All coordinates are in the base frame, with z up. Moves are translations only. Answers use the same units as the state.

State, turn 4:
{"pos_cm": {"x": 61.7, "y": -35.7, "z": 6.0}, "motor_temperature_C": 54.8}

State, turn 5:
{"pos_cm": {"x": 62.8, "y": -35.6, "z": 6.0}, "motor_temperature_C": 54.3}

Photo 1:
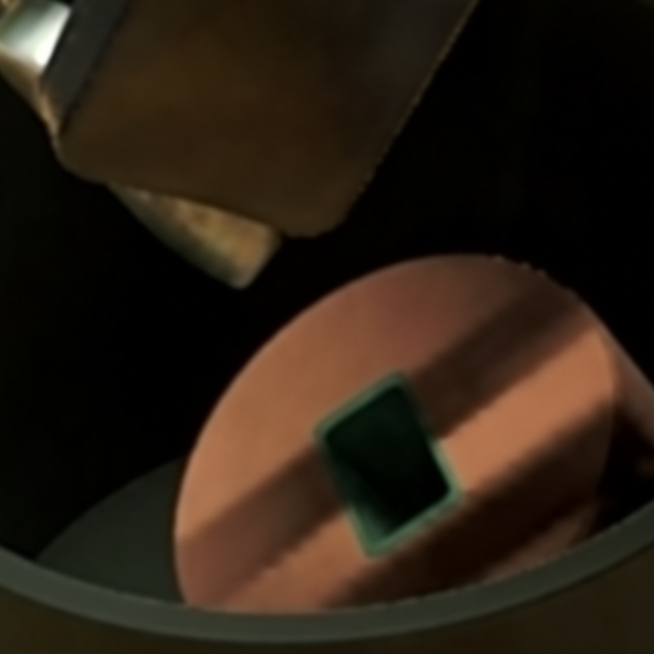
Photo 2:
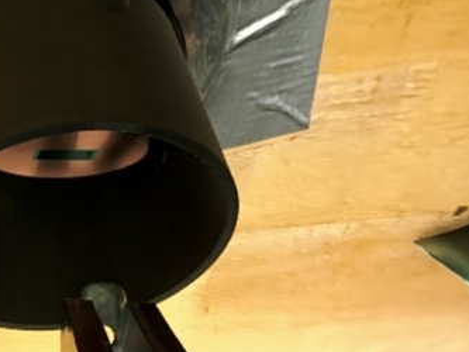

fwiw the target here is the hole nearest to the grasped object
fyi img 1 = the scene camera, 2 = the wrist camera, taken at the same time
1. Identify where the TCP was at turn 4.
{"x": 61.7, "y": -35.7, "z": 6.0}
